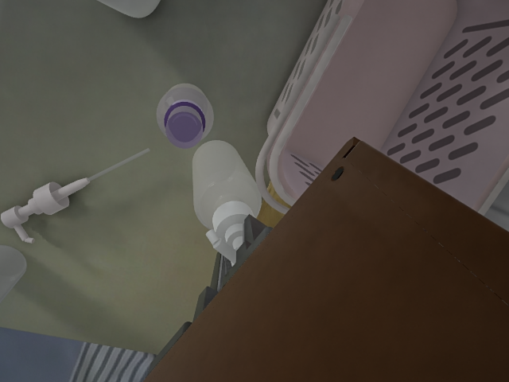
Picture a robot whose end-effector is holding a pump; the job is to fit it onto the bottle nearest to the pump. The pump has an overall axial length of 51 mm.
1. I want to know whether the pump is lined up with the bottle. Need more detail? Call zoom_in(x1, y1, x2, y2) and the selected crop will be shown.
zoom_in(180, 190, 280, 290)
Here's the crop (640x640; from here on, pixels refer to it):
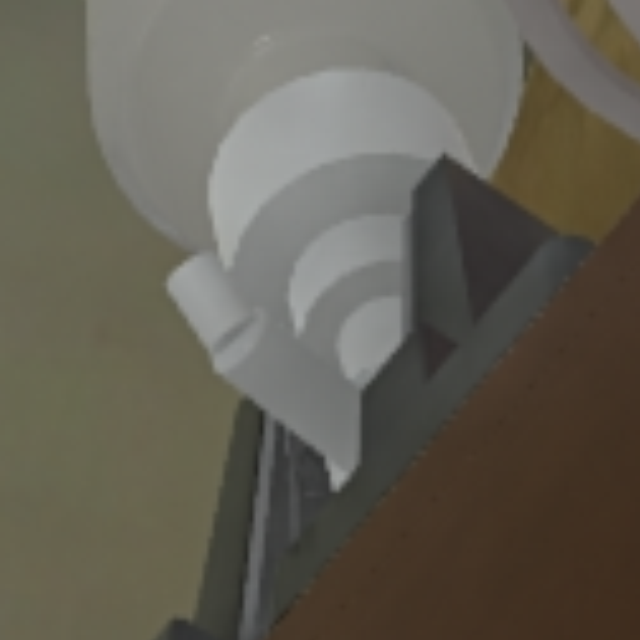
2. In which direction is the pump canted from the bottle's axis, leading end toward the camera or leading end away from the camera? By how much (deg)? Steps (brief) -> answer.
Leading end at (339, 181)
20 mm back along its center line: (372, 298)
If it were straight, that would be at (366, 273)
The difference has a component of 25.8 px away from the camera
At about 10.32 px/mm, that's 25.8 / 10.32 = 2.5 mm
Its tail end leans asin(2.5 / 20) = 7° that way, so its leading end points toward the camera
Final answer: Toward, 7 degrees
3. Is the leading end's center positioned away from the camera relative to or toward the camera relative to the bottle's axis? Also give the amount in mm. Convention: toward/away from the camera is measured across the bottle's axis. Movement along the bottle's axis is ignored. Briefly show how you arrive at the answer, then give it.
Leading end at (339, 181), bottle at (323, 126)
Gap along the axis ≈ 9.7 mm
Pushed straight on, it lands at (327, 143)
Its miss has a component of 17.0 px away from the camera
Scale that way ≈ 9.32 px/mm
Offset = 17.0 / 9.32 = 1.8 mm
Final answer: Away, 1.8 mm
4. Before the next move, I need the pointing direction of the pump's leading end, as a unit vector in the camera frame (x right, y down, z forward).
[-0.20, -0.43, 0.88]
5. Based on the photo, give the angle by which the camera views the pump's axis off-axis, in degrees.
32 degrees
